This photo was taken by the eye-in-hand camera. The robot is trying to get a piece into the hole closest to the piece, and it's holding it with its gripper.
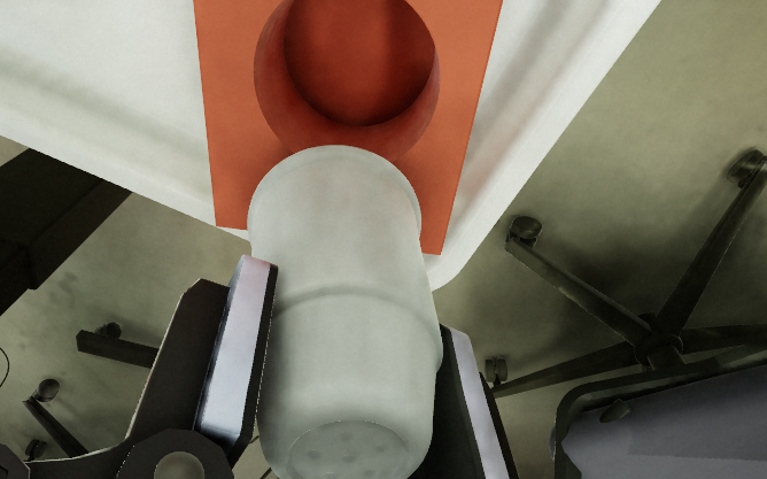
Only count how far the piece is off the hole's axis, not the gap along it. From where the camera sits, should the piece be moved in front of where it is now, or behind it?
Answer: in front
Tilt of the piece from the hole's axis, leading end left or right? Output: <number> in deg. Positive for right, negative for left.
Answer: -8
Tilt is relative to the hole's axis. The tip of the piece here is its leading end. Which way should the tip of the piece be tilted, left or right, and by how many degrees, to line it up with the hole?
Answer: Right, 8 degrees
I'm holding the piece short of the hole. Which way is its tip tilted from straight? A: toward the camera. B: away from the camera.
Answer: B
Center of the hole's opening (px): [345, 85]
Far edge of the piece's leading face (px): [315, 292]
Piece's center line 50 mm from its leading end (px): [342, 357]
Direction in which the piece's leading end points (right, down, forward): [-0.06, -0.58, 0.81]
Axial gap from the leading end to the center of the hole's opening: 14.8 mm
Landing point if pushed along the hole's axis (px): [341, 200]
